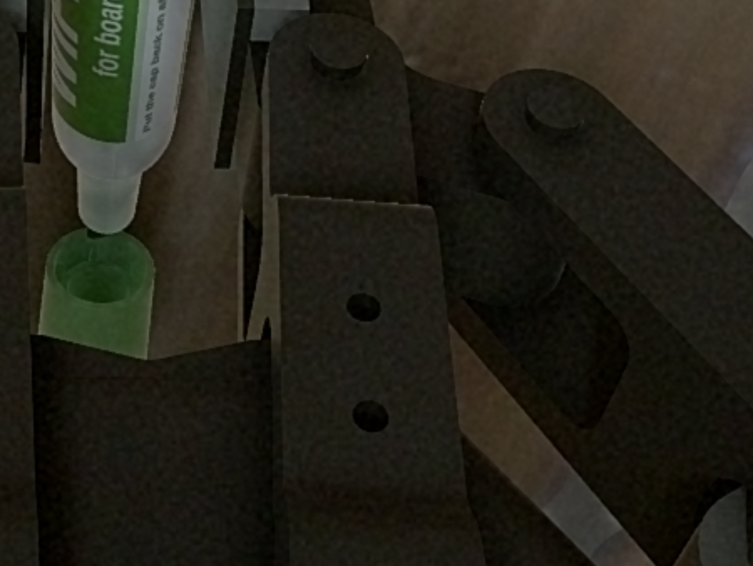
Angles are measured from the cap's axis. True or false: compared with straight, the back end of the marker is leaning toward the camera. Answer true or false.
true
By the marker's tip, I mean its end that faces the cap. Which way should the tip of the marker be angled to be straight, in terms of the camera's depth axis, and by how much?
Toward the camera, 11.7°
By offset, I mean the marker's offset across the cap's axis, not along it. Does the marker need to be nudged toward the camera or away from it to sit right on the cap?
Toward it
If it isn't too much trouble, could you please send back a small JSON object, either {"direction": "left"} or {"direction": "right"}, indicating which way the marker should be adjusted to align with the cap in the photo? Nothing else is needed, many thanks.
{"direction": "right"}
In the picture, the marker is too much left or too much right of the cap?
Too much left
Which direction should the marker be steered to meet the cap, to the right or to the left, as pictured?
It should be steered to the right.
